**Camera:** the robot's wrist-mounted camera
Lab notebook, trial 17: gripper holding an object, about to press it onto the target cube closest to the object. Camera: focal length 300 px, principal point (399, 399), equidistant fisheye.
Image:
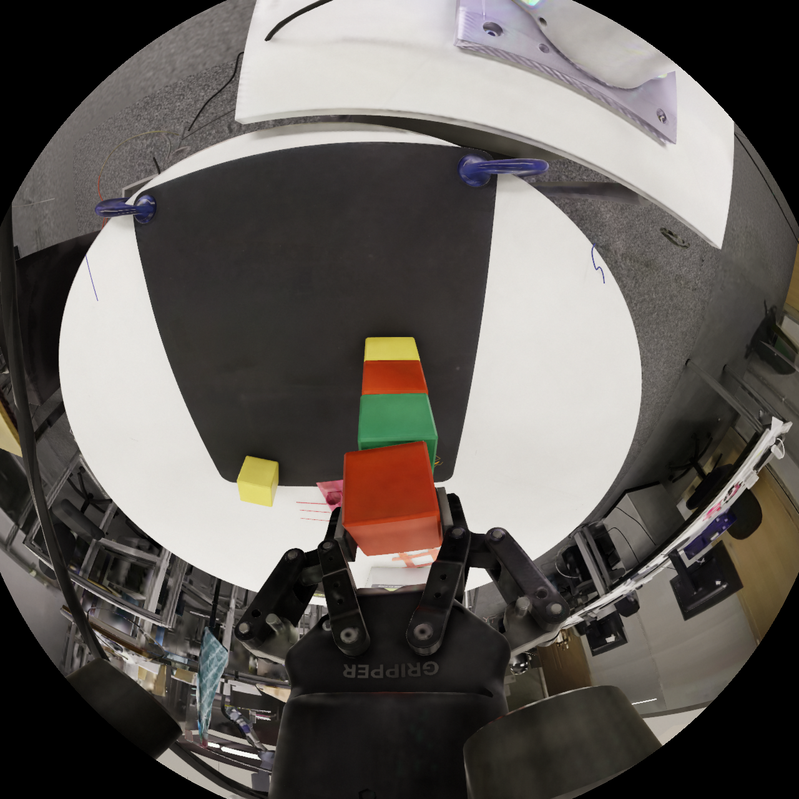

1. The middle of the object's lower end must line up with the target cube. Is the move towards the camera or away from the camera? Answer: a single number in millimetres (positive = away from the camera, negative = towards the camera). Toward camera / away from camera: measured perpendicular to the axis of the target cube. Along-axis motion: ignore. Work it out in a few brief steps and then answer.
Leading end at (391, 468), target cube at (398, 466)
Gap along the axis ≈ 2.4 mm
Pushed straight on, it lands at (390, 466)
Its miss has a component of 0.5 px towards the camera
Scale that way ≈ 0.99 px/mm
Offset = 0.5 / 0.99 = 0.5 mm
So: 0.5

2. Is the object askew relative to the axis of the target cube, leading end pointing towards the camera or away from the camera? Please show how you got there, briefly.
If it were straight, the object would be seen about 49° from end-on
It's seen about 54° from end-on
Its tail end leans 54 - 49 = 5° away from the camera, so its leading end points towards the camera
So: Towards

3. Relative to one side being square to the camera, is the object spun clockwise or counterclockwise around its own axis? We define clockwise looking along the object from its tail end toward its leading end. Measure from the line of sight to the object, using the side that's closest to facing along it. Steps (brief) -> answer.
Across its leading end, its midline runs from (354, 473) to (428, 463)
Square to the camera, that would run from (353, 471) to (428, 465)
So it's rolled about 7° counterclockwise
So: Counterclockwise

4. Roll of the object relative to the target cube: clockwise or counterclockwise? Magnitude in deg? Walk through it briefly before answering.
Across its leading end, its midline runs from (354, 473) to (428, 463)
Matched to the target cube, that would run from (353, 470) to (428, 466)
So it's rolled about 10° counterclockwise
So: Counterclockwise, 10°
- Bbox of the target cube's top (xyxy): [358, 437, 437, 489]
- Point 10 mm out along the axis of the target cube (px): (399, 477)
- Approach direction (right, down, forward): [-0.07, -0.59, 0.81]
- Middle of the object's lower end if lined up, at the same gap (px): (398, 468)
